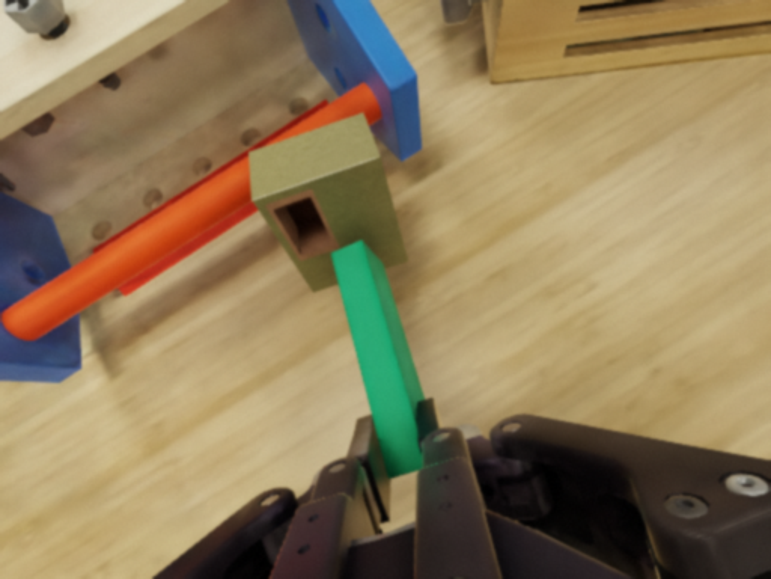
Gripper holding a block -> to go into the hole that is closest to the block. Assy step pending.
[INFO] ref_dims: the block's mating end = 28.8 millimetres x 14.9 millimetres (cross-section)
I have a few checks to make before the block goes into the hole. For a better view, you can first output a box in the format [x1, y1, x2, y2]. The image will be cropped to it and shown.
[170, 100, 600, 530]
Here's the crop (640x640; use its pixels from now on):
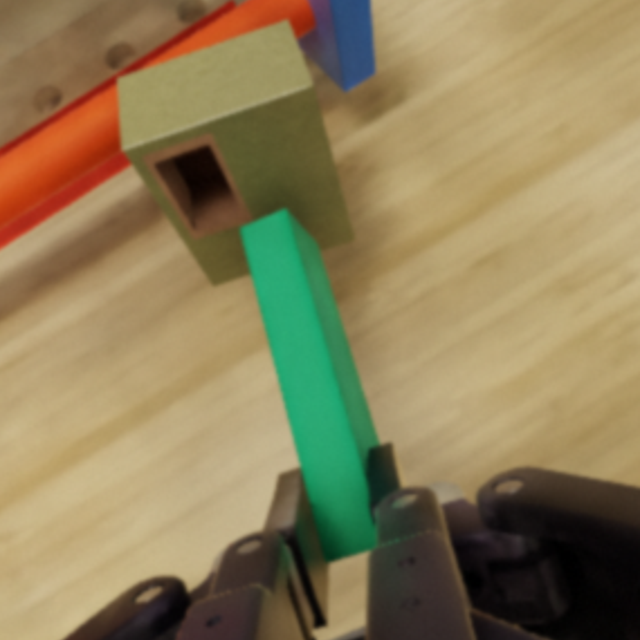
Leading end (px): [280, 235]
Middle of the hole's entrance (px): [201, 191]
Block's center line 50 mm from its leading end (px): [325, 394]
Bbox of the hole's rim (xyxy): [152, 144, 244, 231]
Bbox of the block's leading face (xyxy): [238, 207, 317, 259]
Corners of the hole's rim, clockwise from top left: [152, 163], [209, 144], [244, 215], [195, 231]
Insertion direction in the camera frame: [-0.24, -0.78, 0.58]
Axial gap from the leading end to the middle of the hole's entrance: 8 mm
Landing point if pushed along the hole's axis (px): [275, 216]
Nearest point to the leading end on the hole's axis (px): [205, 211]
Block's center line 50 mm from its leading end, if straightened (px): [319, 380]
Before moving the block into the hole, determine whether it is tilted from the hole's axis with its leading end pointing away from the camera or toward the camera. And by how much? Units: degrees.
Toward, 14°
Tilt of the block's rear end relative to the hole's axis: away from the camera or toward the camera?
Away
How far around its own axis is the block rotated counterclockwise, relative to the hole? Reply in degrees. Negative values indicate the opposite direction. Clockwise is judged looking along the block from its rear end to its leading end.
10
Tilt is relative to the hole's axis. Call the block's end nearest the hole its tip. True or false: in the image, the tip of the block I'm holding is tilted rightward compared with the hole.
False
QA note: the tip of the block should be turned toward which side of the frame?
Right
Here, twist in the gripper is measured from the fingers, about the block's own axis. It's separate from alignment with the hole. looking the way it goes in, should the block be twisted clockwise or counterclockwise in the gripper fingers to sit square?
clockwise
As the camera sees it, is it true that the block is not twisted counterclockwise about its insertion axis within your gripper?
No
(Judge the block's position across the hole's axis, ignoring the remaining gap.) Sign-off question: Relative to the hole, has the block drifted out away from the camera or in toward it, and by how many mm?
Out away from the camera, 16 mm
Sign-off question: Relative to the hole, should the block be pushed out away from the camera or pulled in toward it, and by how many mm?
In toward the camera, 16 mm
